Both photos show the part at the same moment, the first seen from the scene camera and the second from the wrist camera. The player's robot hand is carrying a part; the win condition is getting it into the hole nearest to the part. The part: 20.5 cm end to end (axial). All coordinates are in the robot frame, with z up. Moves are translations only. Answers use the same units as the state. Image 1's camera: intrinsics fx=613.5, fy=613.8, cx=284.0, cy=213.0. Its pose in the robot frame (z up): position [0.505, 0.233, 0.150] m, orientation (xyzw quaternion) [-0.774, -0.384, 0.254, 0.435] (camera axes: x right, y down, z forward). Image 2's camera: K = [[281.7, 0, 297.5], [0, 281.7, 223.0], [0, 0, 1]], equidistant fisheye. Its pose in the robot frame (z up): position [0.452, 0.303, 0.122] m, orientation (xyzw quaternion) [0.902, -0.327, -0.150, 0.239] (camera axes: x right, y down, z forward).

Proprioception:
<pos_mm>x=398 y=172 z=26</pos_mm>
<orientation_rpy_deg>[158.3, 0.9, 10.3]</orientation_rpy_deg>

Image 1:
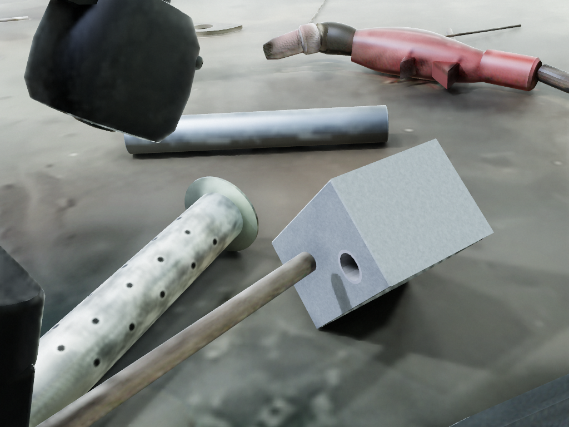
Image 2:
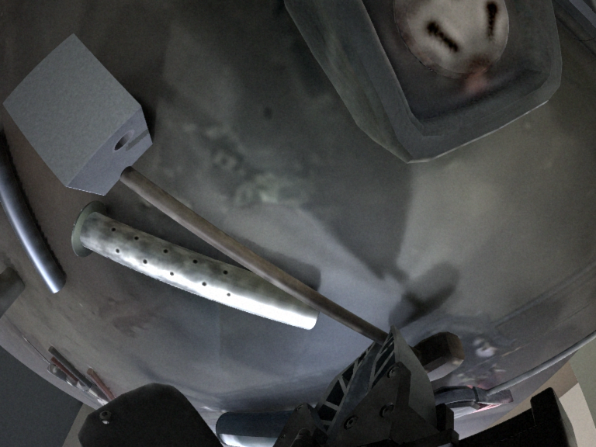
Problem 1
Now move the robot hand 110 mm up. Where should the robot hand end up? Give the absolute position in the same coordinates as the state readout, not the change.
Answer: x=398 y=172 z=136
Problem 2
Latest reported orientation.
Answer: [158.3, 0.9, 10.3]
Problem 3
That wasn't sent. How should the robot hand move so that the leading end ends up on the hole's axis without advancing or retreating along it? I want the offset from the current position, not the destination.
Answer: x=11 y=0 z=0
